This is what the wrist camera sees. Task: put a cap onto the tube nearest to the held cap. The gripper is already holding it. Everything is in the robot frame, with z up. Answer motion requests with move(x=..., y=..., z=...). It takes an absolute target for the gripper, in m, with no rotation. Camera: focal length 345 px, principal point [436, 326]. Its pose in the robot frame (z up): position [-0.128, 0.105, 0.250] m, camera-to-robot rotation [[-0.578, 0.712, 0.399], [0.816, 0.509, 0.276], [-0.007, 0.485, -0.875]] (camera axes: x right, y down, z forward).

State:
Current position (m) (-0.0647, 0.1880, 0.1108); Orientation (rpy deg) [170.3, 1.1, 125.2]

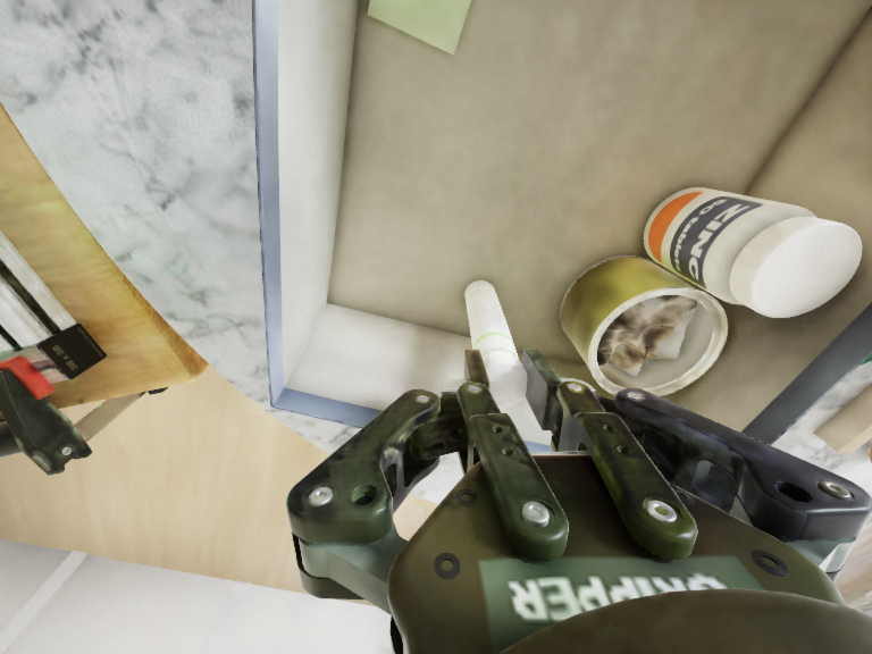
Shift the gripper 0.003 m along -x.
move(x=-0.0677, y=0.1880, z=0.1108)
